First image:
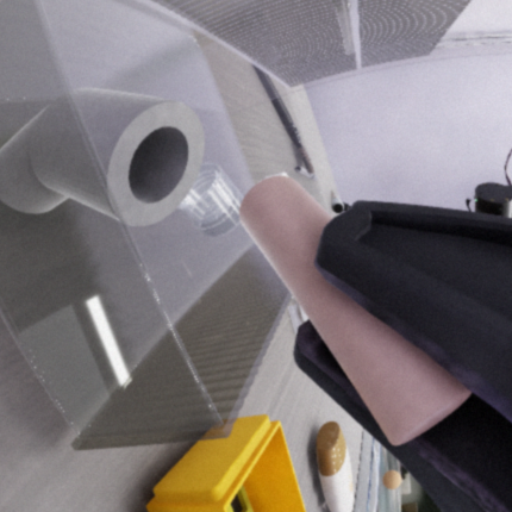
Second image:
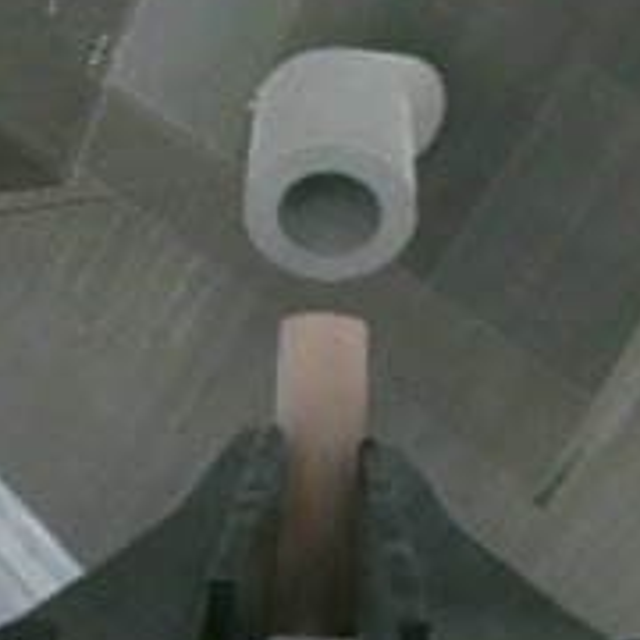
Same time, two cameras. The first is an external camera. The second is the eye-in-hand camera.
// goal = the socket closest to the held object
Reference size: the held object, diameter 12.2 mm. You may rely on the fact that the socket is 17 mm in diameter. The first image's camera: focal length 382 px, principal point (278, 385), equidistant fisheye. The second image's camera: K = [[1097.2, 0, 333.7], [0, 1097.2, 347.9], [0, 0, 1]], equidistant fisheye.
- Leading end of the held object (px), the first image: (271, 205)
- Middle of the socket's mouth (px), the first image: (160, 165)
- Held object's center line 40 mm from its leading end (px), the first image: (416, 393)
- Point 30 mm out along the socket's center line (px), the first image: (284, 214)
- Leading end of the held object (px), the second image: (323, 326)
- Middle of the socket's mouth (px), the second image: (329, 214)
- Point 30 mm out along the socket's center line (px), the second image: (326, 342)
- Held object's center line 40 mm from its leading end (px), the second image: (313, 610)
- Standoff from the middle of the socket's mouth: 27.0 mm
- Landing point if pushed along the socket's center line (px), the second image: (327, 213)
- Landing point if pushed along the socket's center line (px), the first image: (161, 163)

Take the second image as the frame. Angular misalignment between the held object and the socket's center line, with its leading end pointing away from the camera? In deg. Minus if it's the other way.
-30

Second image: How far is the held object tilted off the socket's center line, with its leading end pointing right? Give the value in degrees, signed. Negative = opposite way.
1

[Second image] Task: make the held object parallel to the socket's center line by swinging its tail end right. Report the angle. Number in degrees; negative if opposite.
1

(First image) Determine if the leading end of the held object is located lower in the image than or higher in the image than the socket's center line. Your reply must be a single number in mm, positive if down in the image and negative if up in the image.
-0.5

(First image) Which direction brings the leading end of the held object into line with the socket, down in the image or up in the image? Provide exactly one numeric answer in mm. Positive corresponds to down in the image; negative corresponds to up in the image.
0.5

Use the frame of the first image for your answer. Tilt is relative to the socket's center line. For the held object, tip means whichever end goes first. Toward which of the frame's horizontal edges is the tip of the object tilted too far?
Toward the top edge
